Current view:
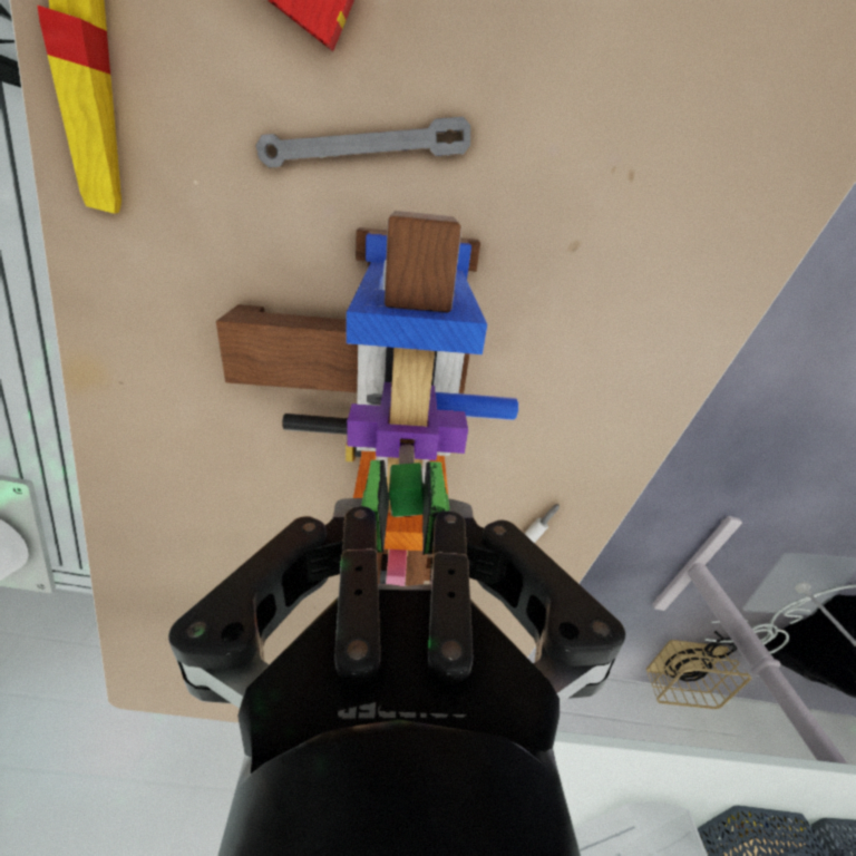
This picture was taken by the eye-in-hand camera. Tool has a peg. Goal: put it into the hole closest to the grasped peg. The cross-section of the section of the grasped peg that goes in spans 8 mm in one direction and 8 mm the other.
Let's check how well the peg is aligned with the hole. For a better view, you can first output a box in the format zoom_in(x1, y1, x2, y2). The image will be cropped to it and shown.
zoom_in(360, 380, 480, 500)
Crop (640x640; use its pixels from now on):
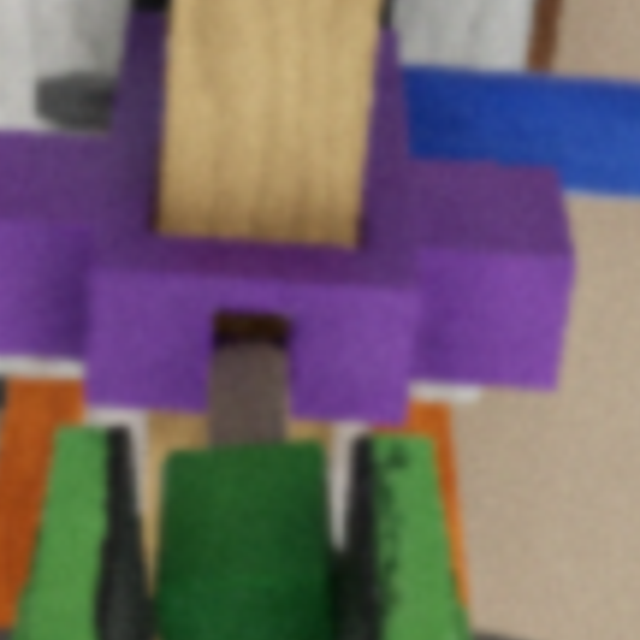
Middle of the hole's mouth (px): (250, 350)
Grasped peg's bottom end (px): (249, 361)
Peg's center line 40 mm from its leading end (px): (250, 579)
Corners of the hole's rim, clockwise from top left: (210, 311), (296, 317), (289, 388), (205, 383)
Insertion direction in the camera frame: [-0.02, -0.51, 0.86]
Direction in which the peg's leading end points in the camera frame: [-0.05, -0.46, 0.89]
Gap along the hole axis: 5.5 mm
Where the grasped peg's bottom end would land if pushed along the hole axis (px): (250, 334)
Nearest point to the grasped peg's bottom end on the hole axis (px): (249, 378)
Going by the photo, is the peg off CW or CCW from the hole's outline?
It's off 9° CCW.
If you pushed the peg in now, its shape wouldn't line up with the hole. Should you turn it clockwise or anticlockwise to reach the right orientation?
Turn it clockwise.
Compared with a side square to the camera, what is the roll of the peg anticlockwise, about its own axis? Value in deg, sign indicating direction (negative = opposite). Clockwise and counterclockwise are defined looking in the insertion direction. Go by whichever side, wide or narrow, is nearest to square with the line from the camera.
5
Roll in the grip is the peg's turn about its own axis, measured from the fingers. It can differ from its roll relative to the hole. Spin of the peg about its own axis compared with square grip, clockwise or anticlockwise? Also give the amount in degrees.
Anticlockwise, 7 degrees
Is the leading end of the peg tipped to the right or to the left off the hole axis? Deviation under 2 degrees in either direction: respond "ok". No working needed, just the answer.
ok
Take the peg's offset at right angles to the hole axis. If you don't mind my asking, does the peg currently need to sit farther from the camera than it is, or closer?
farther
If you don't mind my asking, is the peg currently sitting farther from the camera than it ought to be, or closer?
closer
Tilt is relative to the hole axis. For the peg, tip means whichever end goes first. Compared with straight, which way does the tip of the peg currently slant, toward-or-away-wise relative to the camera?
Away from the camera
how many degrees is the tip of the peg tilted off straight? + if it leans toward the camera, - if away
-3°
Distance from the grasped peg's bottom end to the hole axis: 2.1 mm
